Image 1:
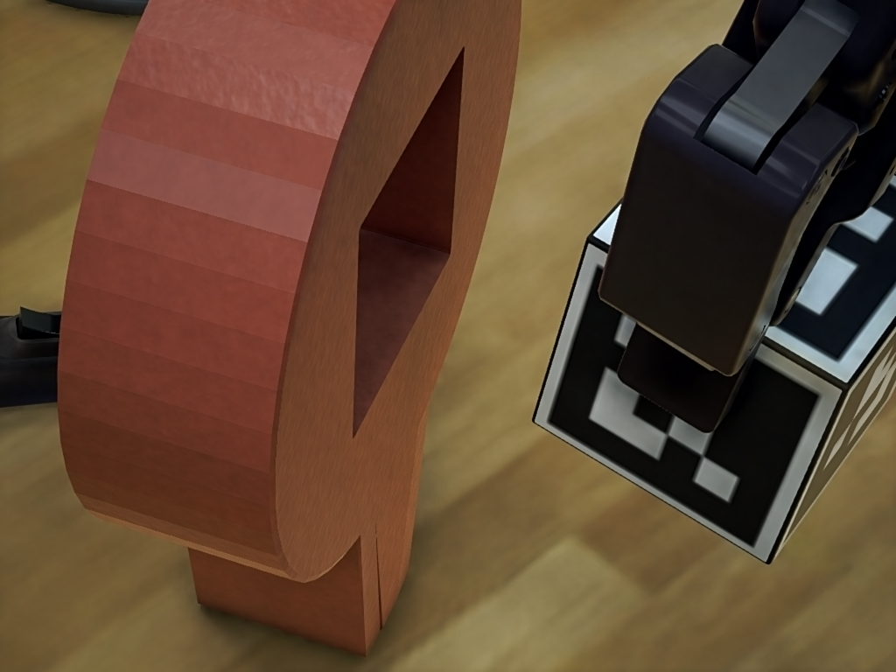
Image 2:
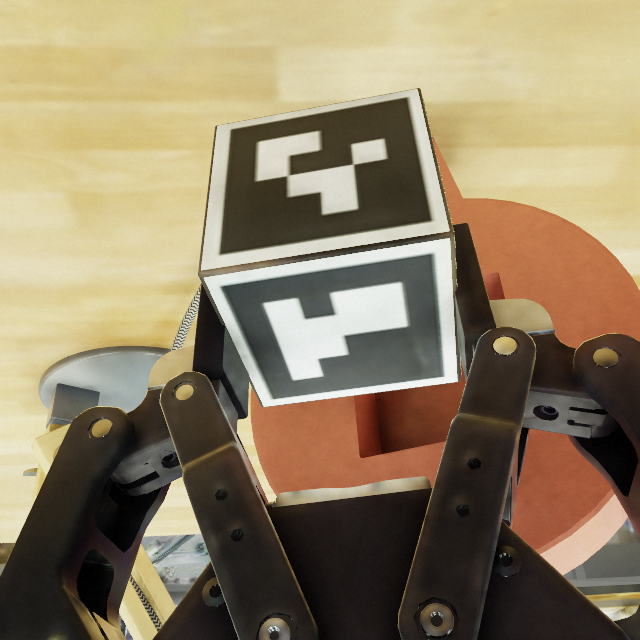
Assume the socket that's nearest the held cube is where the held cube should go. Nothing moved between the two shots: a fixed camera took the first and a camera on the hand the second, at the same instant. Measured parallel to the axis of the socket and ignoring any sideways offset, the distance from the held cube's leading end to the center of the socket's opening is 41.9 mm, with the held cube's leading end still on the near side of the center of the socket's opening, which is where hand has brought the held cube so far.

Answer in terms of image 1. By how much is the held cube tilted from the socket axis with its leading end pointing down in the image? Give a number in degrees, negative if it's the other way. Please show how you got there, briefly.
Leading end at [627, 251]
50 mm back along its center line: [843, 376]
If it were straight, that would be at [869, 319]
The difference has a component of 62.7 px down in the image
At about 5.09 px/mm, that's 62.7 / 5.09 = 12.3 mm
Its tail end leans asin(12.3 / 50) = 14° that way, so its leading end points up in the image
Answer: -14

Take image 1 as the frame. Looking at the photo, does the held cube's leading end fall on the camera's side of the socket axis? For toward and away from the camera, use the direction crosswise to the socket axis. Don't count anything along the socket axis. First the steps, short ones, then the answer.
Image 1: leading end at [627, 251], socket at [408, 242]
Image 2: leading end at [353, 318], socket at [431, 362]
Let g be the gap along the axis, d the offset away from image 1's camera, and s the offset downward in image 1
s ≈ -10.3 mm
In image 1 it looks 42.8 mm out along the axis: 0.97 g + 0.23 d = 42.8
In image 2 it looks 23.4 mm out along the axis: 0.49 g + 0.78 d + 0.38 s = 23.4
Solving: g = 42.1 mm, d = 8.6 mm
Answer: No

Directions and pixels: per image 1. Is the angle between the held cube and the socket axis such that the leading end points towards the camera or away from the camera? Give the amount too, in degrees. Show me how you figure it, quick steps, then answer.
If it were straight, the held cube would be seen about 82° from end-on
It's seen about 78° from end-on
Its tail end leans 82 - 78 = 4° towards the camera, so its leading end points away from the camera
Answer: Away, 4°

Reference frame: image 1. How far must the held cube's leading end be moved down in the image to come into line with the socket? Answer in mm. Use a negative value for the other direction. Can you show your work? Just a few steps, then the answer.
Leading end at [627, 251], socket at [408, 242]
Gap along the axis ≈ 41.9 mm
Pushed straight in, it lands at [431, 196]
Its miss has a component of 50.8 px up in the image
Scale that way ≈ 4.94 px/mm
Offset = 50.8 / 4.94 = 10.3 mm
Answer: 10.3
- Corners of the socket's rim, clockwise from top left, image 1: [464, 44], [450, 254], [352, 440], [359, 229]
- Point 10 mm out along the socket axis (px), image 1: [455, 256]
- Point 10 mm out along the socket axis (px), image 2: [423, 349]
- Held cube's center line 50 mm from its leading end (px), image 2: [323, 192]
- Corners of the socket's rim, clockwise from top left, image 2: [346, 313], [498, 271], [535, 423], [359, 458]
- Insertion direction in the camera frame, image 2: [0.39, 0.47, 0.79]
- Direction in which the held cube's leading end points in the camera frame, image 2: [0.19, 0.62, 0.76]
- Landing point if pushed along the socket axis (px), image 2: [394, 374]
